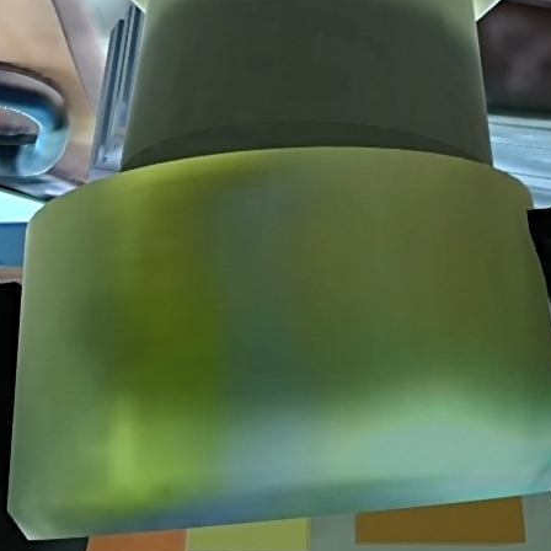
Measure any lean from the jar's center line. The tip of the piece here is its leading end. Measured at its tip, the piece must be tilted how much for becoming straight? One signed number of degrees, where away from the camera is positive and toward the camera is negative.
+3°
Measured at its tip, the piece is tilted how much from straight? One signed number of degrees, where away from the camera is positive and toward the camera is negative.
-3°
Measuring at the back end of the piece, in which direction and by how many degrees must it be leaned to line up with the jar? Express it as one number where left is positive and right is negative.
+5°
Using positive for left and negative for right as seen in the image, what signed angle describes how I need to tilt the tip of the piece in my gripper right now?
-5°
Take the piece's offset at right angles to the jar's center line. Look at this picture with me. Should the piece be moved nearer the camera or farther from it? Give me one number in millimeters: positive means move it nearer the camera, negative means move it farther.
-5 mm
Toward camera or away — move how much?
5 mm away from the camera.
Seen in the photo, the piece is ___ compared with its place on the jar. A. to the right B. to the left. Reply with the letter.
B
